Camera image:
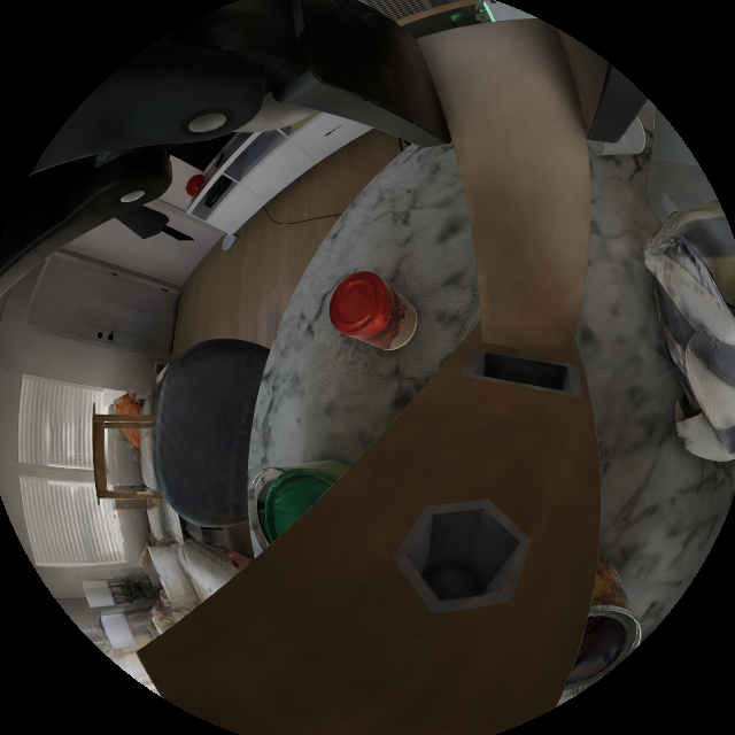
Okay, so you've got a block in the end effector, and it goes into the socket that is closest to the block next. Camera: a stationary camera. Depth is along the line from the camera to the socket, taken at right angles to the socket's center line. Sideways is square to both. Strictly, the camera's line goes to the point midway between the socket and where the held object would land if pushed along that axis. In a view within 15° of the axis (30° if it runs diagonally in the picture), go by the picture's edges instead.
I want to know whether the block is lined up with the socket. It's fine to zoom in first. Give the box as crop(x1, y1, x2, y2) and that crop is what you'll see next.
crop(250, 0, 660, 410)
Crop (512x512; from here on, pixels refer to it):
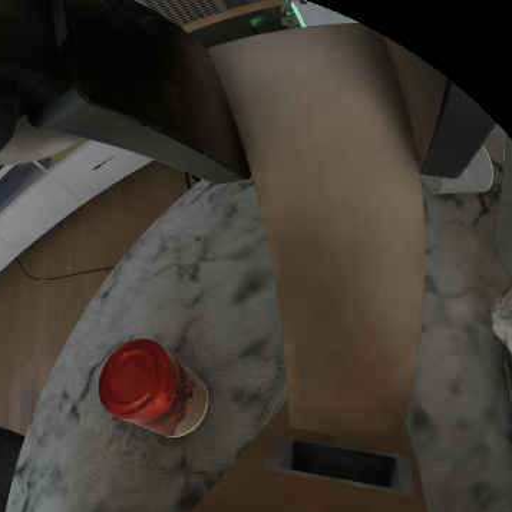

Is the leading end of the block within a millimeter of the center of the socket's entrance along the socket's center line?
No
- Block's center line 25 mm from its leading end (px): (351, 315)
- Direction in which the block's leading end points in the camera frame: [0.32, 0.68, 0.66]
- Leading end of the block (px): (347, 418)

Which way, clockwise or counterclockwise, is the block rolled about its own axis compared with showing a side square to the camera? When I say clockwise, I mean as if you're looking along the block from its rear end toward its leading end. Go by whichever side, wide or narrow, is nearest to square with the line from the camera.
Clockwise
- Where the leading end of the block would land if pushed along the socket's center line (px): (342, 457)
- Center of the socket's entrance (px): (342, 462)
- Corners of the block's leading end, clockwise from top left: (301, 393), (400, 409), (399, 448), (289, 428)

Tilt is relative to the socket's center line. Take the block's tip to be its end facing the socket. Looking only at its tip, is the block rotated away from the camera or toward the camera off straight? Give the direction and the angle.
Away from the camera, 21°

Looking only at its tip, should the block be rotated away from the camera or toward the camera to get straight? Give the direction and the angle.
Toward the camera, 21°

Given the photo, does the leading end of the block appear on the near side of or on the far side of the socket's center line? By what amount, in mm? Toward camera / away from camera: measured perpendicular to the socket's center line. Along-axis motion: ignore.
2.7 mm to the far side

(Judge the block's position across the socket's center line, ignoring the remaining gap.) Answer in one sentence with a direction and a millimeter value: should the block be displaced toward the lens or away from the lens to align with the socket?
It should be displaced 2.7 mm toward the lens.
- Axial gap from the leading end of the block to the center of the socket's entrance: 10.0 mm
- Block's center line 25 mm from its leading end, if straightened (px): (351, 306)
